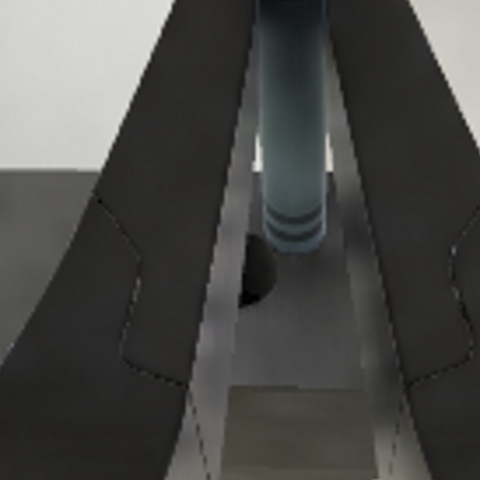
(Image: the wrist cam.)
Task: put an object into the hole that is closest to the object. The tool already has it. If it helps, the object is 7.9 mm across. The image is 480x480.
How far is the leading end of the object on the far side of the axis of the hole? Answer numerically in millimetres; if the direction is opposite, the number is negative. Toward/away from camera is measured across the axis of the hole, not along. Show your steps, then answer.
Leading end at (295, 233), hole at (236, 268)
Gap along the axis ≈ 5.2 mm
Pushed straight in, it lands at (295, 249)
Its miss has a component of 15.1 px away from the camera
Scale that way ≈ 6.89 px/mm
Offset = 15.1 / 6.89 = 2.2 mm
=> 2.2
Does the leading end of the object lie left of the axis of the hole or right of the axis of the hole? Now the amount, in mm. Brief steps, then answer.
Leading end at (295, 233), hole at (236, 268)
Gap along the axis ≈ 5.2 mm
Pushed straight in, it lands at (295, 249)
Its miss has a component of 60.0 px right
Scale that way ≈ 7.53 px/mm
Offset = 60.0 / 7.53 = 8.0 mm
=> 8.0 mm right
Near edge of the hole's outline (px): (239, 307)
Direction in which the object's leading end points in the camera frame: [0.04, 0.45, 0.89]
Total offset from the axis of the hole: 8.3 mm
